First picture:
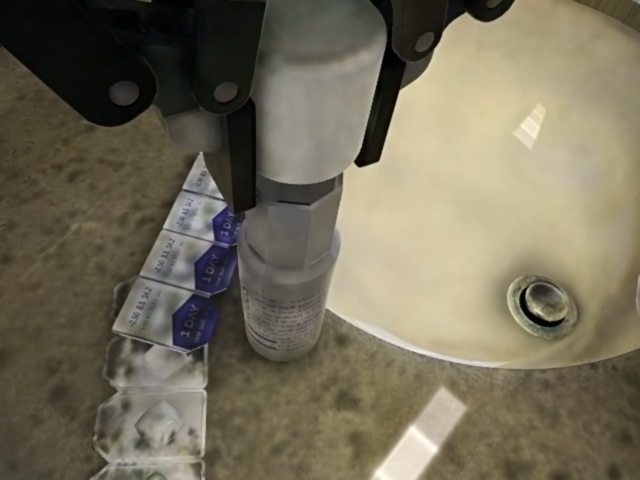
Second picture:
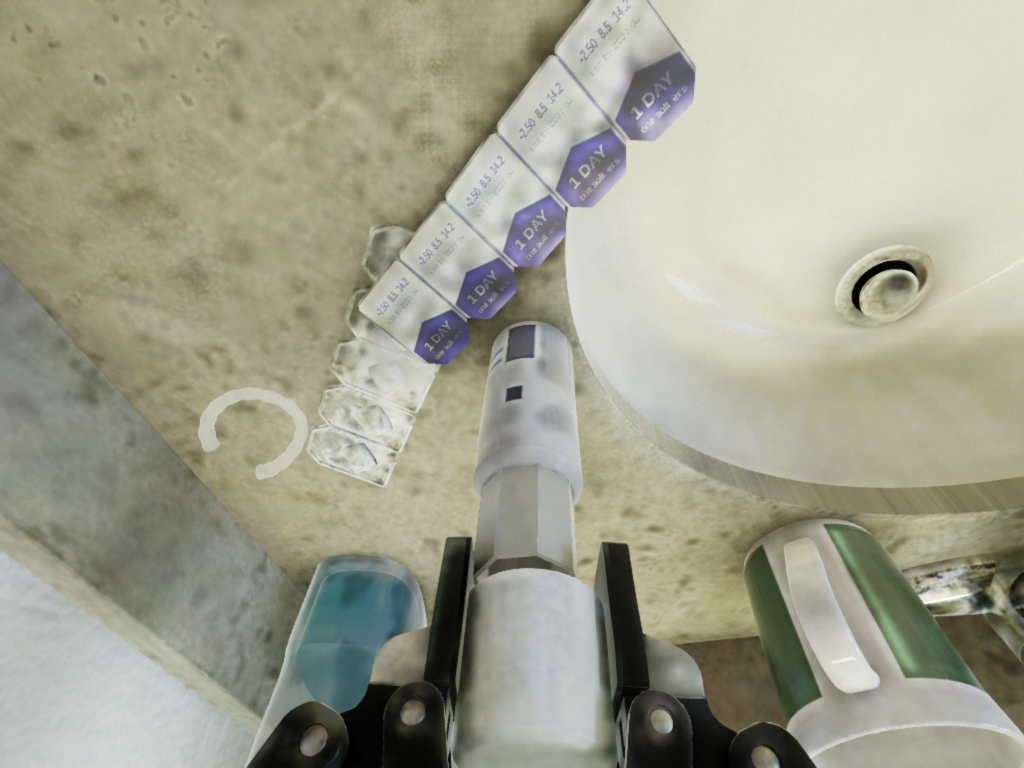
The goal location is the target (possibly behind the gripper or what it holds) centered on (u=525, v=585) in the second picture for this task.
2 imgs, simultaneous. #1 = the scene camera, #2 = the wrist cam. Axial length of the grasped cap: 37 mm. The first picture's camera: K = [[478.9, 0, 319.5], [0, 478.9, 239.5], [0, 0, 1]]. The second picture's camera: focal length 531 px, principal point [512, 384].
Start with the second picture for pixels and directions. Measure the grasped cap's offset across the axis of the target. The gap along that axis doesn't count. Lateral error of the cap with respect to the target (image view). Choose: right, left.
Right
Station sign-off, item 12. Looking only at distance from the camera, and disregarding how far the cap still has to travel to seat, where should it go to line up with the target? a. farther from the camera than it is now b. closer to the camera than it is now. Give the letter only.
a
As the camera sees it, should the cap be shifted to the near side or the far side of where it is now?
the far side
